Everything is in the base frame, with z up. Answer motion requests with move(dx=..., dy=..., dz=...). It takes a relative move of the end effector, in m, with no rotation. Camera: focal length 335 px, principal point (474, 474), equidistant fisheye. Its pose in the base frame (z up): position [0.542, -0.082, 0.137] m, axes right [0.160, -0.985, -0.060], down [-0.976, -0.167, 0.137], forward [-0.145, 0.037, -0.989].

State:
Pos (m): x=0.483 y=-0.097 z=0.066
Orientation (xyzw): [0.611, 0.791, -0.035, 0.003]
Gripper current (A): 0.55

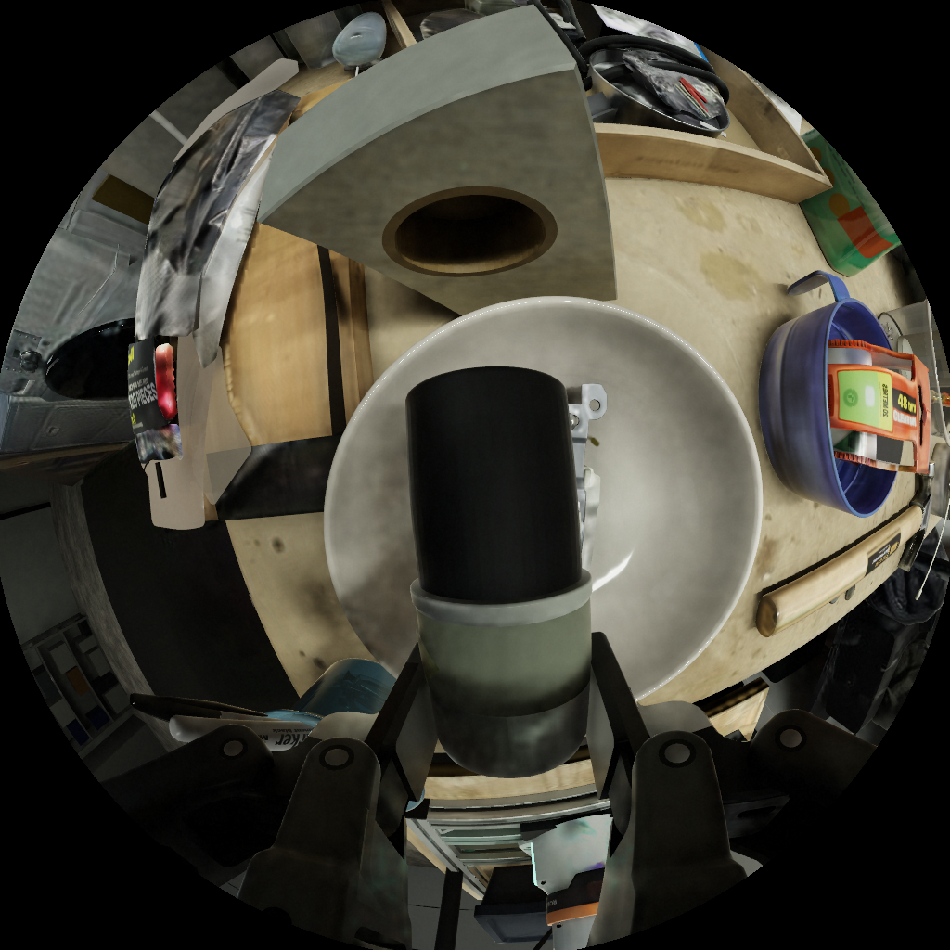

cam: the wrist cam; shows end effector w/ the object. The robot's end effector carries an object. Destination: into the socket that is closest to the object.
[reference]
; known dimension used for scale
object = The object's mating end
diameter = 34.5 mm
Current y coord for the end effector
-0.097
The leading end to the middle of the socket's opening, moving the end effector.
move(dx=0.036, dy=0.009, dz=0.000)
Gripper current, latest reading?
0.55 A
